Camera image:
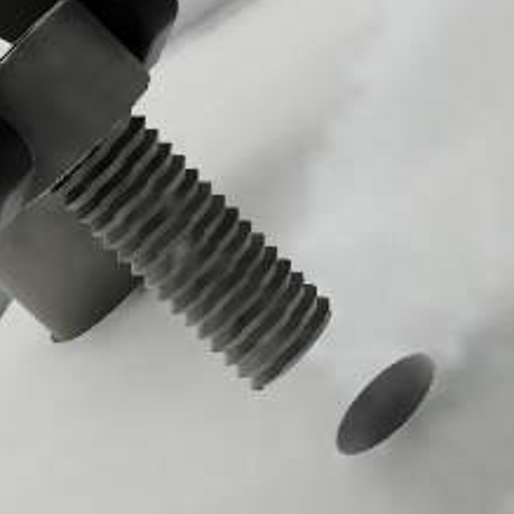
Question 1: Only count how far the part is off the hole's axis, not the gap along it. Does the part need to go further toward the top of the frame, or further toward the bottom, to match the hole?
Further toward the top
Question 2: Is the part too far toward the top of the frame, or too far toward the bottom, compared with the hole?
Too far toward the bottom
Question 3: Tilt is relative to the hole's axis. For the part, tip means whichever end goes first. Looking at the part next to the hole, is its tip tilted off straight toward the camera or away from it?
Its tip is tilted off toward the camera.
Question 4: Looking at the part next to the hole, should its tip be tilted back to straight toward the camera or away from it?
Its tip should be tilted back away from the camera.
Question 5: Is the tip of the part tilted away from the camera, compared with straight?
No
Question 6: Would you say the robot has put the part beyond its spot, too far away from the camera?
Yes
